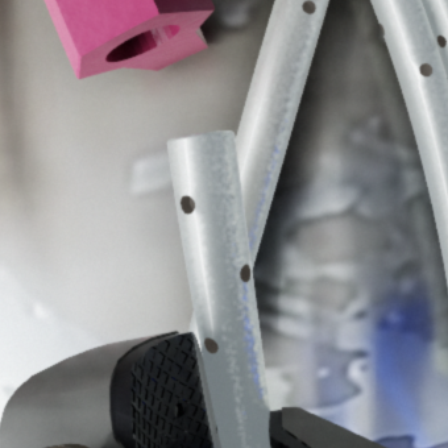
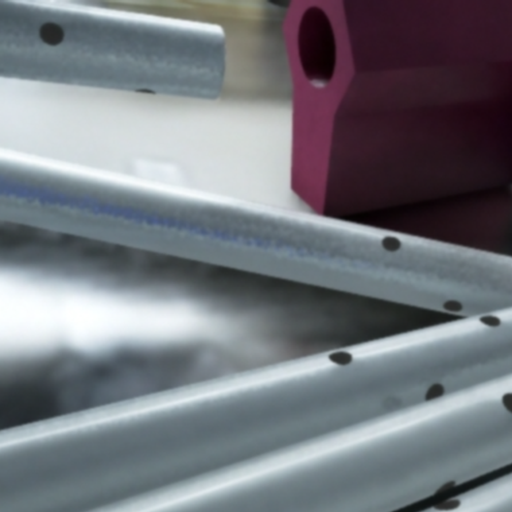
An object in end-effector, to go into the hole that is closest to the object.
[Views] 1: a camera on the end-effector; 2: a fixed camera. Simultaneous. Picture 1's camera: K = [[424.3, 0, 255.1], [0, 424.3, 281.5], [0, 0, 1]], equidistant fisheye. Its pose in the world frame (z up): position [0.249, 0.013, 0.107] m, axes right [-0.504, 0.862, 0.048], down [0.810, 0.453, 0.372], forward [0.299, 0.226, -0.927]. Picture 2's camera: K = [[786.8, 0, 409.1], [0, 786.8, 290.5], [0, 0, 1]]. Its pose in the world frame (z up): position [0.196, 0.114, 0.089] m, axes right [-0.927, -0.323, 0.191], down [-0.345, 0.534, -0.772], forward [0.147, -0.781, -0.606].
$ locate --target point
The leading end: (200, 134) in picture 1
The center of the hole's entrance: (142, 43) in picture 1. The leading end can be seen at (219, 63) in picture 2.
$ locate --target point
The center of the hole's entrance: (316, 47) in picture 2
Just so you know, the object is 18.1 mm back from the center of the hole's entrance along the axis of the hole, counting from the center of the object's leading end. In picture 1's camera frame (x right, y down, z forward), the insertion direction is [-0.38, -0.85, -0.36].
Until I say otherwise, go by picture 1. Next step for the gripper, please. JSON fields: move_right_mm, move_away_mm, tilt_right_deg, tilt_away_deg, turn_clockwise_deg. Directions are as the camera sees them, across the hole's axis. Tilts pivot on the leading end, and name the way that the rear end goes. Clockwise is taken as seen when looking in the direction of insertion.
{"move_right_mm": -2.5, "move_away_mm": -0.3, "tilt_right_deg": 16, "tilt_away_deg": 3, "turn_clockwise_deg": 0}

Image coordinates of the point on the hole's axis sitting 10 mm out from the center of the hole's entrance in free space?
(166, 96)

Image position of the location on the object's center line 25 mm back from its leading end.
(220, 279)

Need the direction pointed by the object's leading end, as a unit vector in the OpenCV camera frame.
[-0.12, -0.95, -0.30]

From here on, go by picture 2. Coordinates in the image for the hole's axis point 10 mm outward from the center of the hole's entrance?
(261, 50)

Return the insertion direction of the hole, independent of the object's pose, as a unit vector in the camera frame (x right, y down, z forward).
[0.82, -0.21, 0.53]

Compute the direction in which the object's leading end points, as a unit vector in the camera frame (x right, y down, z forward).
[0.92, 0.01, 0.40]

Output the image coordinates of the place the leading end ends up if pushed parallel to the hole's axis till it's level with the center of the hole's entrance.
(322, 57)

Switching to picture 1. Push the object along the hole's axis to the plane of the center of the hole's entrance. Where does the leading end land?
(157, 37)

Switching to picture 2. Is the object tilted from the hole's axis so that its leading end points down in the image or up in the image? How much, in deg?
11° down

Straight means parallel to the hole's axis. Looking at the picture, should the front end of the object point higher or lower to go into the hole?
higher
